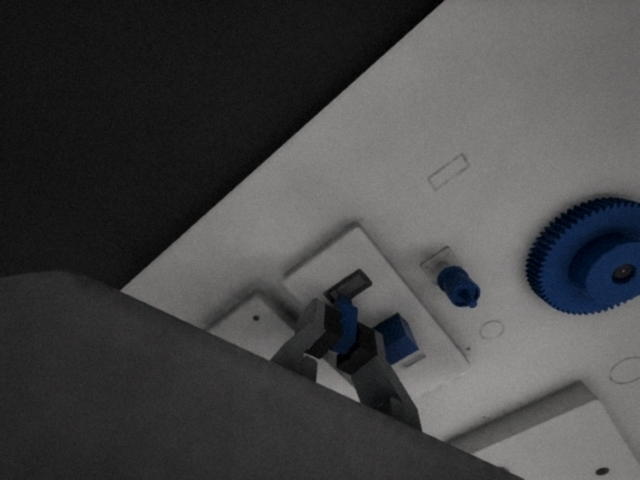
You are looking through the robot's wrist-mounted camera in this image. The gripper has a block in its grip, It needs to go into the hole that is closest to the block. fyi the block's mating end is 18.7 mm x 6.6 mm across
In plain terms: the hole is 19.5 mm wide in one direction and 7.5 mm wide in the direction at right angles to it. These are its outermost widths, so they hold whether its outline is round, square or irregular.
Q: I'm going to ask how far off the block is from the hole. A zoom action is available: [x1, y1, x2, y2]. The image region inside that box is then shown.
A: [290, 280, 390, 380]
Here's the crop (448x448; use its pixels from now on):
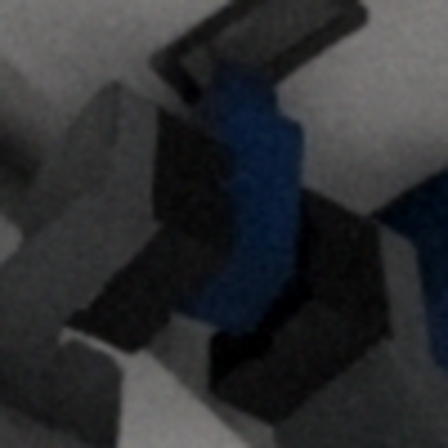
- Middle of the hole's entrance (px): (259, 39)
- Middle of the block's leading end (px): (212, 127)
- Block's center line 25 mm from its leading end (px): (229, 279)
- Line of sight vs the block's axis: 36 degrees
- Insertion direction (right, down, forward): [0.01, -0.38, 0.92]
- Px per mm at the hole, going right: 8.5
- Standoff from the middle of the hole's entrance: 3.1 mm
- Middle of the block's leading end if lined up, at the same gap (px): (261, 54)
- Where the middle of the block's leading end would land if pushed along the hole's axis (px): (211, 111)
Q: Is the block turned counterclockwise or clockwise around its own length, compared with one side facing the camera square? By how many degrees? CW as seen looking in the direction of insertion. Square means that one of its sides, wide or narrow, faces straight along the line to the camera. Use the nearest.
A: Clockwise, 32 degrees
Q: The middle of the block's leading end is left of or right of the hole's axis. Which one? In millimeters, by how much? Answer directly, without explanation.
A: Left, 6.7 mm
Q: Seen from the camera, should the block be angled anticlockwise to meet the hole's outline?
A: No
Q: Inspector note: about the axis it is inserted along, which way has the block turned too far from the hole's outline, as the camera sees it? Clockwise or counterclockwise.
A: counterclockwise
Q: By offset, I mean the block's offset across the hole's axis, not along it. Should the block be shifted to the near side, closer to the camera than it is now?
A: Yes
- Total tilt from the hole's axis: 1 degree
